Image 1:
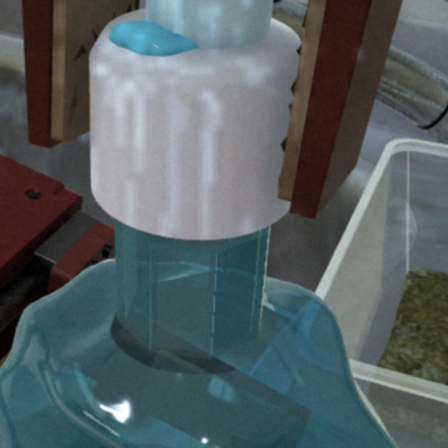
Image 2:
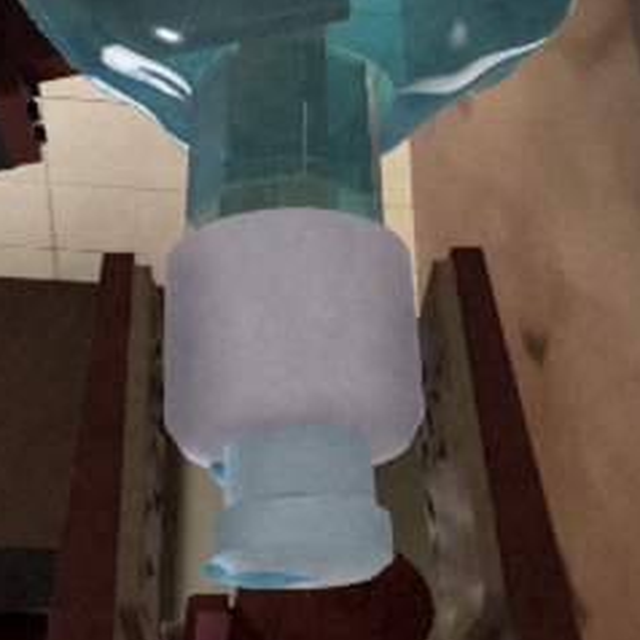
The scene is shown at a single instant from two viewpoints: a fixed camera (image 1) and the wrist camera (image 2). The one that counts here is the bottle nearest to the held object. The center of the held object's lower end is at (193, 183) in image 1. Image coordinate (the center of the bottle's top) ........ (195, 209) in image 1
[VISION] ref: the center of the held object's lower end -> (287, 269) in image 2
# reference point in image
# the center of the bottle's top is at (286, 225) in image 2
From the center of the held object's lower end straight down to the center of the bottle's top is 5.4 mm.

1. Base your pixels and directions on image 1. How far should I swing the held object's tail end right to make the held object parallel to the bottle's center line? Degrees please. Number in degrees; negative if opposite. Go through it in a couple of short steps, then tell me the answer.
Leading end at (193, 183)
20 mm back along its center line: (200, 57)
If it were straight, that would be at (197, 56)
The difference has a component of 3.3 px right
At about 7.23 px/mm, that's 3.3 / 7.23 = 0.5 mm
Its tail end leans asin(0.5 / 20) = 1° that way, so its leading end points left
So: -1
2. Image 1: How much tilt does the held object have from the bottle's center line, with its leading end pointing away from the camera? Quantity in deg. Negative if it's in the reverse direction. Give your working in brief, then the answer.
If it were straight, the held object would be seen about 61° from end-on
It's seen about 60° from end-on
Its tail end leans 61 - 60 = 1° toward the camera, so its leading end points away from the camera
So: 1
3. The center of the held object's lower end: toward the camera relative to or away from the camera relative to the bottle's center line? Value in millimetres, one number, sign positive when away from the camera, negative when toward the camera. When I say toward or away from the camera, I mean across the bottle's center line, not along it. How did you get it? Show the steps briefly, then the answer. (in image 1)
Image 1: leading end at (193, 183), bottle at (195, 209)
Image 2: leading end at (287, 269), bottle at (286, 225)
Let g be the gap along the axis, d the offset away from image 1's camera, and s the offset to the right in image 1
s ≈ -0.5 mm
In image 1 it looks 3.9 mm out along the axis: 0.86 g + 0.51 d = 3.9
In image 2 it looks 5.5 mm out along the axis: 0.87 g - 0.46 d - 0.17 s = 5.5
Solving: g = 5.4 mm, d = -1.5 mm
So: -1.5
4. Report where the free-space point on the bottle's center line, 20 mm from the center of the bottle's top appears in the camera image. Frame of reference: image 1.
(199, 89)
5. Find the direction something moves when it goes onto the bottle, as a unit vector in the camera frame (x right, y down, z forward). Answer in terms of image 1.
[-0.01, 0.82, 0.57]
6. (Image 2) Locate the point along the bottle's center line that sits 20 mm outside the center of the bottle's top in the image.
(288, 372)
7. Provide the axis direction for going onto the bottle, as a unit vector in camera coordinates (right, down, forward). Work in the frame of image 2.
[0.01, -0.89, 0.46]
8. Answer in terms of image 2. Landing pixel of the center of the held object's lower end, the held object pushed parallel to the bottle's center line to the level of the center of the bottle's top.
(287, 231)
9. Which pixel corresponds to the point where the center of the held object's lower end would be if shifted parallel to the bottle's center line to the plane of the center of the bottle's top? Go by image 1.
(192, 214)
